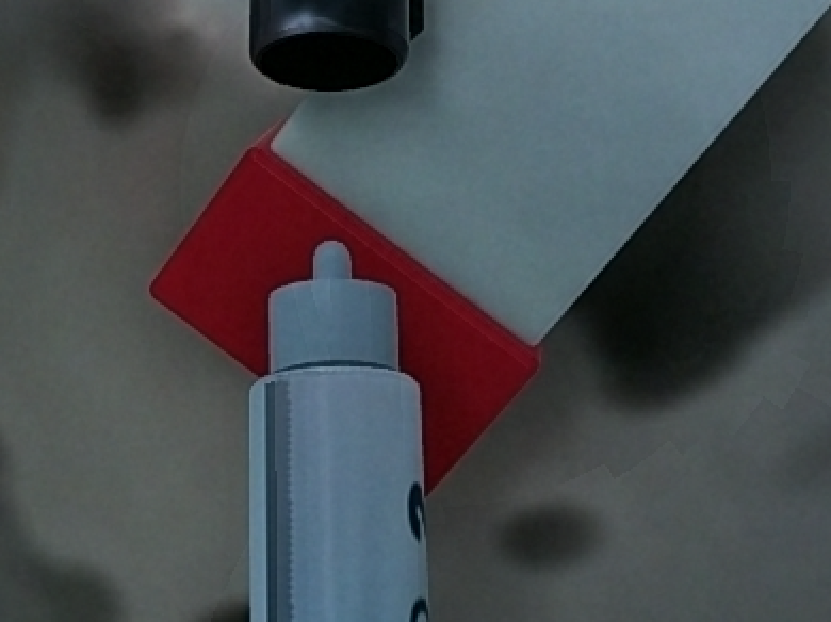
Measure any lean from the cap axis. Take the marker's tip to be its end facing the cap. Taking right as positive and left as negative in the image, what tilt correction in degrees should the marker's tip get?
2°

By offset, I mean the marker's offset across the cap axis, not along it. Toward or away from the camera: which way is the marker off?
Away from the camera

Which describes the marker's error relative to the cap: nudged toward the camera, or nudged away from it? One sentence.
It's nudged away from the camera.
